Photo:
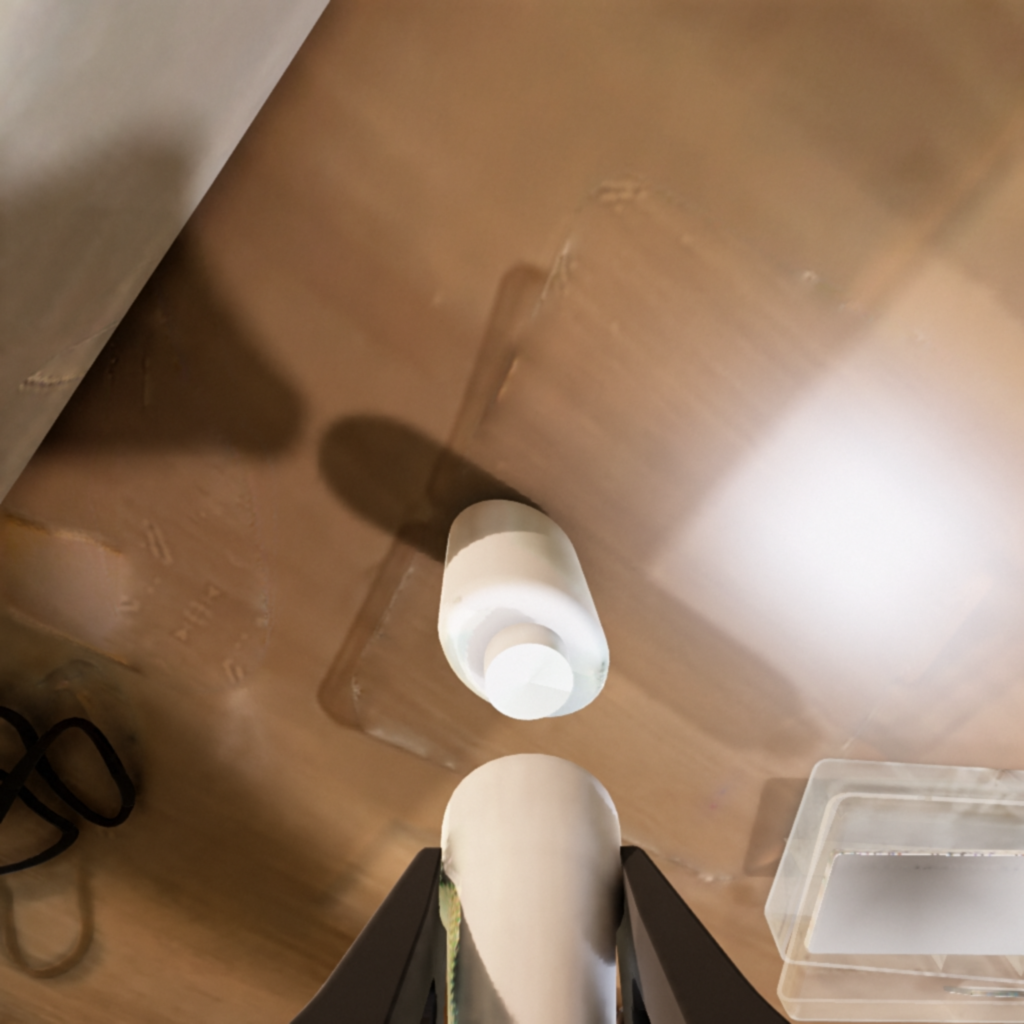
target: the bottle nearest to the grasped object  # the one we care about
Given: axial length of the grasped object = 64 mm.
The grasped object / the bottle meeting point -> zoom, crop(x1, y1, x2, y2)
crop(230, 484, 770, 1024)
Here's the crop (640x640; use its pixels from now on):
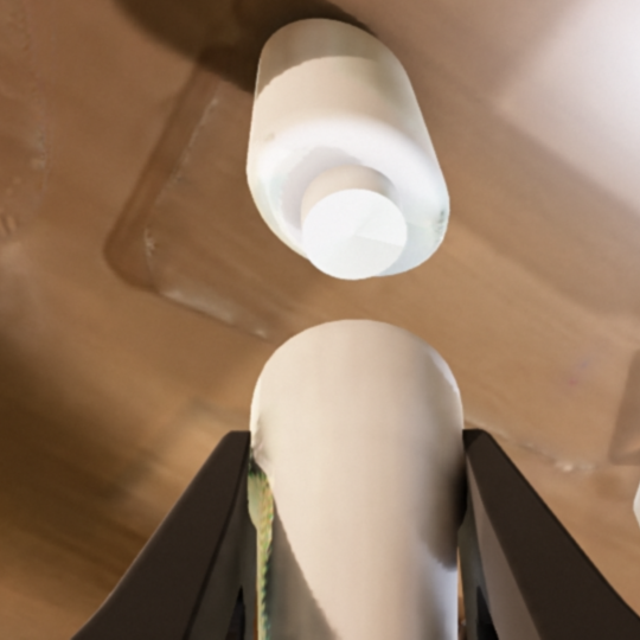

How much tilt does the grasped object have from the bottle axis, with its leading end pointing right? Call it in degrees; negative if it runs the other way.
4

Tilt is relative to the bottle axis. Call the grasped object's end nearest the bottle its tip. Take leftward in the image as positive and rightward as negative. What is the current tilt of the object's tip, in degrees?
-4°

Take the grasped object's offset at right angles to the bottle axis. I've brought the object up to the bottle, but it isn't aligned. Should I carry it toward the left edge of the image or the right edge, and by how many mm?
The right edge, 1.9 mm

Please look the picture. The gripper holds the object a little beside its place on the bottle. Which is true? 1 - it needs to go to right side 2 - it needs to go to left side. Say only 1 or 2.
1

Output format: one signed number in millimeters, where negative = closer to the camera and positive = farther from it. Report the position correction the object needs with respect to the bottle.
-2.6

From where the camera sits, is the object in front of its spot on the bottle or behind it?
behind
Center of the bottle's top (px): [354, 235]
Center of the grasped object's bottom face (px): [356, 401]
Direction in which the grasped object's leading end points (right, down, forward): [0.03, -0.33, 0.94]
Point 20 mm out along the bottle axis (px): [363, 317]
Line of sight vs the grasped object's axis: 42°
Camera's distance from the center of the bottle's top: 14.0 cm
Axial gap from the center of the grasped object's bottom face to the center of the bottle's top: 32.2 mm
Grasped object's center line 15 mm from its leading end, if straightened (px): [366, 505]
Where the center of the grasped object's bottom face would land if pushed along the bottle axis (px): [343, 251]
